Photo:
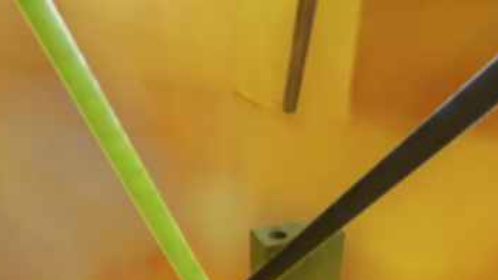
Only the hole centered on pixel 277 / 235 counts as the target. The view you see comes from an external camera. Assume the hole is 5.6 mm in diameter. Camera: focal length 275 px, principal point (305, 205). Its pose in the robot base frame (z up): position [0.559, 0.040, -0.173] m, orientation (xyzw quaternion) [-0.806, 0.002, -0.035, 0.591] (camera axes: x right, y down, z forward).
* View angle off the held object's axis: 81 degrees
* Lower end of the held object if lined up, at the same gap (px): (280, 114)
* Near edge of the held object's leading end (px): (287, 115)
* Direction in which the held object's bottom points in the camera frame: [-0.21, 0.87, 0.45]

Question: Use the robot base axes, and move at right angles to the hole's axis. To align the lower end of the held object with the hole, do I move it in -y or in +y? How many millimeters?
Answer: 6.1 mm +y
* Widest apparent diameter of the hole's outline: 20 px
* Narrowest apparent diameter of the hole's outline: 8 px

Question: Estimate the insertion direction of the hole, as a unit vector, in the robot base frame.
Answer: [0.00, 0.00, -1.00]

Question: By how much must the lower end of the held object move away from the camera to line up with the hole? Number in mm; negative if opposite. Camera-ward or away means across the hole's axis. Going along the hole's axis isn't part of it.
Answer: 6.1

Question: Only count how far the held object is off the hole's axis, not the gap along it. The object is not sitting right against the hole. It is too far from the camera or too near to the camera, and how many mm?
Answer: Too near to the camera, by 6.1 mm.

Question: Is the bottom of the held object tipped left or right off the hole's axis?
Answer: Left

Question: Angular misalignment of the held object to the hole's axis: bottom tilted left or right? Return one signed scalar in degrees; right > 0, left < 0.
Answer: -8
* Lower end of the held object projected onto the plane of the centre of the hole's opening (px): (283, 244)
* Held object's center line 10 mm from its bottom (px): (296, 66)

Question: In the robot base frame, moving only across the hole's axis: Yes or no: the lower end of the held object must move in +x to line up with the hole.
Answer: No

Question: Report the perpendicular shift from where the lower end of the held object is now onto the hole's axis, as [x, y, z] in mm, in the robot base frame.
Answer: [-1.9, 6.1, 0.0]

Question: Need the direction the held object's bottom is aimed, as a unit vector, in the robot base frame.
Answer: [-0.15, 0.17, -0.97]
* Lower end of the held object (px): (288, 114)
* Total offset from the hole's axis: 6.4 mm
